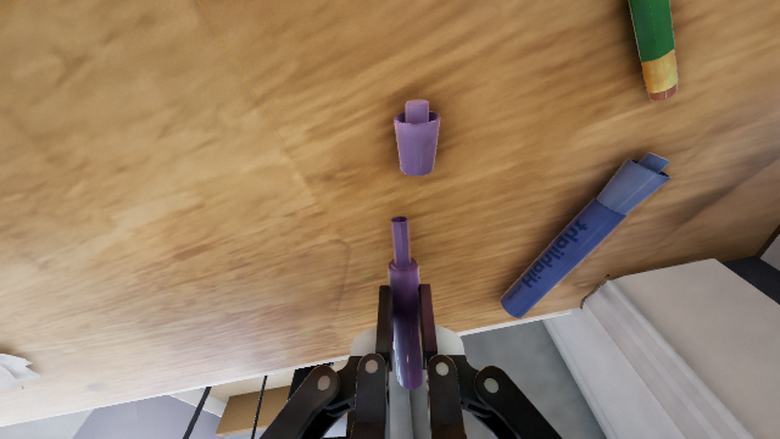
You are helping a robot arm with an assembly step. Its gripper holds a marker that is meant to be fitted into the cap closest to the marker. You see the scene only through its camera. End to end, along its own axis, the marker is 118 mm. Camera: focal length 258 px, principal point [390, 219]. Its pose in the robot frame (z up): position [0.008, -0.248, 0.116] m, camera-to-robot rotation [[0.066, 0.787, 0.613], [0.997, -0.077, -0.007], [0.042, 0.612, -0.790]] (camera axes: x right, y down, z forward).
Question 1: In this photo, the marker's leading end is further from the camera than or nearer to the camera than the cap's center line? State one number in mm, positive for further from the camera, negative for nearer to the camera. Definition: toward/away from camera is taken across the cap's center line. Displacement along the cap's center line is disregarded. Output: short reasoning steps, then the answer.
Leading end at [399, 219], cap at [417, 168]
Gap along the axis ≈ 24.8 mm
Pushed straight in, it lands at [397, 175]
Its miss has a component of 5.8 px nearer to the camera
Scale that way ≈ 1.06 px/mm
Offset = 5.8 / 1.06 = 5.5 mm
Answer: -5.5
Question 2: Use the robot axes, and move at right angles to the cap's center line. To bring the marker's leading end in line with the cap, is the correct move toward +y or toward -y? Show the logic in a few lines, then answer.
Move to the right ≈ 8.8 mm, along [0.00, 1.00, 0.08]
Move further from the camera ≈ 5.5 mm, along [0.00, 0.08, -1.00]
y: 8.8 × 1.0 + 5.5 × 0.08 = 9.2 mm
Answer: +y
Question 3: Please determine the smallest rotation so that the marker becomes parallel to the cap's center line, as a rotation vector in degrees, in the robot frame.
[0, 13, 0]
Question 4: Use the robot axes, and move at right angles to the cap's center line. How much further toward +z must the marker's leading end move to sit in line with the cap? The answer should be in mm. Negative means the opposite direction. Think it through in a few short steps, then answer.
Move to the right ≈ 8.8 mm, along [0.00, 1.00, 0.08]
Move further from the camera ≈ 5.5 mm, along [0.00, 0.08, -1.00]
z: 8.8 × 0.08 + 5.5 × -1.0 = -4.8 mm
Answer: -4.8
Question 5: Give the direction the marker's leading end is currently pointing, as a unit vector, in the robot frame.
[-0.97, 0.00, -0.23]
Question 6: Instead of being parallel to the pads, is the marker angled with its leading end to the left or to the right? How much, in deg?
1° left
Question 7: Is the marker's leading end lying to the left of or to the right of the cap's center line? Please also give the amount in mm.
8.8 mm left
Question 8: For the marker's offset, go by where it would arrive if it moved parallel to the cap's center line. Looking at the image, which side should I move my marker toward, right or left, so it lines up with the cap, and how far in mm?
Right, 8.8 mm
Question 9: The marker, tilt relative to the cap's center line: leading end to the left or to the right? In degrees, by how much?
1° left
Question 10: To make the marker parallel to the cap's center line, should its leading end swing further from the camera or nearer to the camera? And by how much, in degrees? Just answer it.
13° nearer
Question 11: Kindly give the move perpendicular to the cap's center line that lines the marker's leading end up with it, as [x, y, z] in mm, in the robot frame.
[0.0, 9.2, -4.8]
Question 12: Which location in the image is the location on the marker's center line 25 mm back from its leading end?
[402, 261]
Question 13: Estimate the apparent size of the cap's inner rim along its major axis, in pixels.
30
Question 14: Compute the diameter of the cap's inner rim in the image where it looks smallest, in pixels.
14
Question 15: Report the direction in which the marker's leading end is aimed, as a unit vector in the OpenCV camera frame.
[-0.08, -0.91, -0.41]
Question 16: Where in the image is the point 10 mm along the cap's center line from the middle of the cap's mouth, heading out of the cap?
[417, 187]
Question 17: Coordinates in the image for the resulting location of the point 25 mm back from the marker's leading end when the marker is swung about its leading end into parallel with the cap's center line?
[401, 255]
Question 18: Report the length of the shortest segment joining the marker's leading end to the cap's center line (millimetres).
10.4
